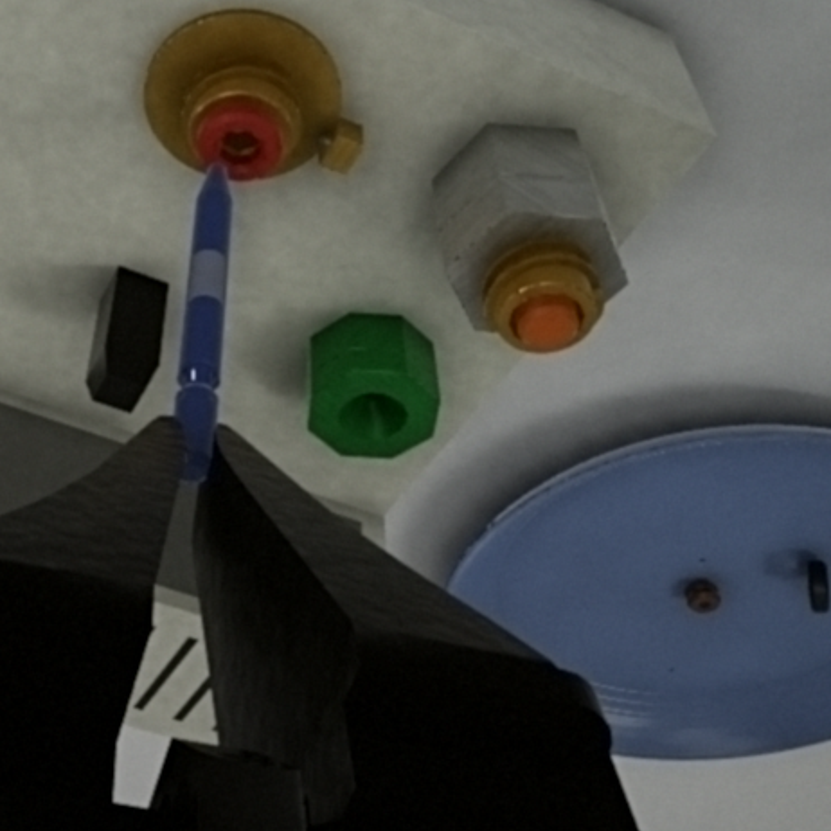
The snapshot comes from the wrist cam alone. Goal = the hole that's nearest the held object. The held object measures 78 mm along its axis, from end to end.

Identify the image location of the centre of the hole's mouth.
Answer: [239, 151]

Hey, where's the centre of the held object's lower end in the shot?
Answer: [217, 168]

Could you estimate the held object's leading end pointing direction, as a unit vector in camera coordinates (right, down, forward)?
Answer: [0.07, -0.68, 0.73]

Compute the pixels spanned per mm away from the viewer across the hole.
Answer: 3.9

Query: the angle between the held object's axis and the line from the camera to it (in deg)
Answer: 40°

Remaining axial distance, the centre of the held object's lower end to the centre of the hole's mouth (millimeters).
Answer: 2.2 mm

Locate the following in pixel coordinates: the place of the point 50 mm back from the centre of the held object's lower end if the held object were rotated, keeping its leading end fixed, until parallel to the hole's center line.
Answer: [204, 334]

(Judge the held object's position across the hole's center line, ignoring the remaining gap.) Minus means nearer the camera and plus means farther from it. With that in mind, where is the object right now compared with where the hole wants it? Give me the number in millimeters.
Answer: +3.2 mm

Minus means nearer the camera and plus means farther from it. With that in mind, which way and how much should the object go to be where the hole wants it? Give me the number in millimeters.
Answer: -3.2 mm

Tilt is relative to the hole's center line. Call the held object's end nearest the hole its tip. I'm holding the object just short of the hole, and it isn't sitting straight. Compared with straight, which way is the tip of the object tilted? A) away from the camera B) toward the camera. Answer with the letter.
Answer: B
